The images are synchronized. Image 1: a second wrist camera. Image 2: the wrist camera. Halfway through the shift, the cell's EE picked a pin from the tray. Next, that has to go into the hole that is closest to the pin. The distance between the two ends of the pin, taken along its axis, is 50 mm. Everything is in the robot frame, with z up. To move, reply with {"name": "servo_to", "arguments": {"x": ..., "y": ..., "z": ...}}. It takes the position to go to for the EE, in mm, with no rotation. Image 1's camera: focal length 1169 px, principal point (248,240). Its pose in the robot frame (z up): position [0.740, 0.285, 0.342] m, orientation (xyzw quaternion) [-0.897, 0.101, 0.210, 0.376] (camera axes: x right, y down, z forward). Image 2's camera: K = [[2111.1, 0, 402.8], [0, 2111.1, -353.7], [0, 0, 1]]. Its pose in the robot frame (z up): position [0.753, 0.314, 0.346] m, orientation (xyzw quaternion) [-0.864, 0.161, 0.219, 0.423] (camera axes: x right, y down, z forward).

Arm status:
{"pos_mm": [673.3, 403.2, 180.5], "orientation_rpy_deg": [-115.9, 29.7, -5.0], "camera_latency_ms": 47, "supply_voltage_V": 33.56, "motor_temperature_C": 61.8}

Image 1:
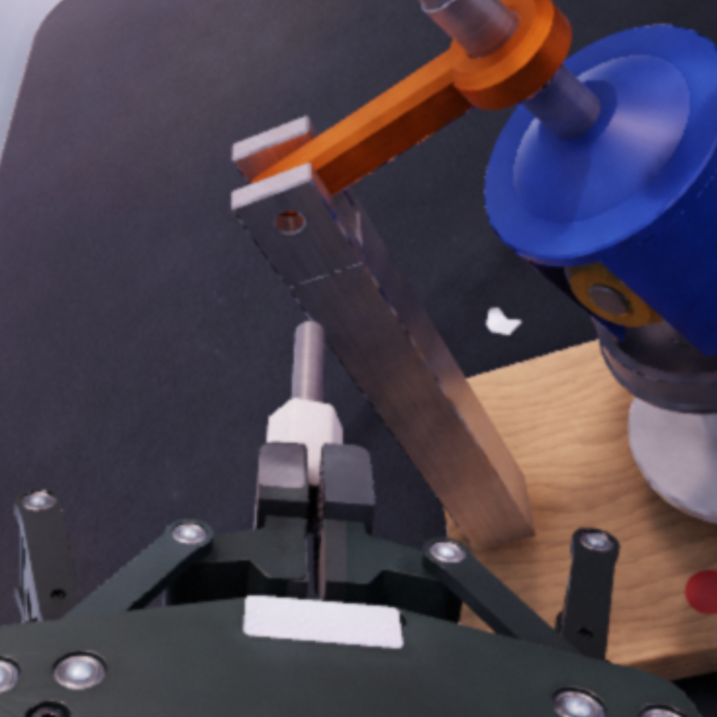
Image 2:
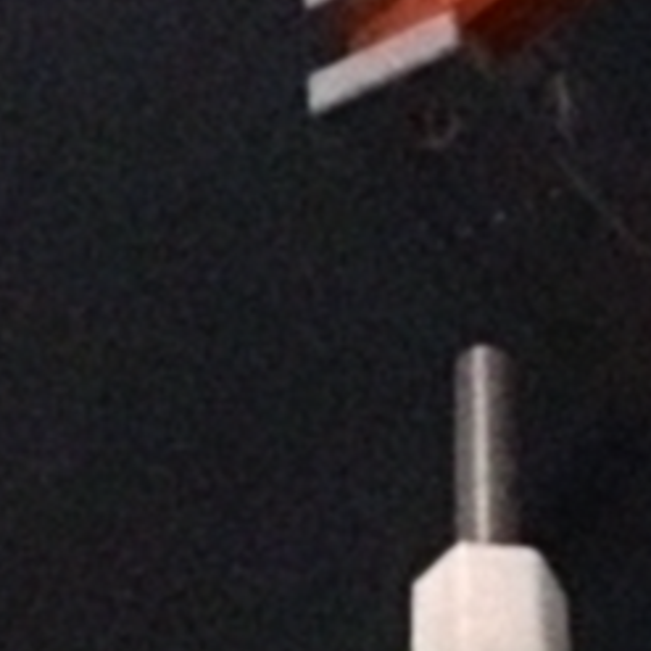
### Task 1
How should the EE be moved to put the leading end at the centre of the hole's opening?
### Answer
{"name": "servo_to", "arguments": {"x": 671.8, "y": 433.6, "z": 183.9}}
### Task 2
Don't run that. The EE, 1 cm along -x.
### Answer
{"name": "servo_to", "arguments": {"x": 663.3, "y": 403.2, "z": 180.5}}
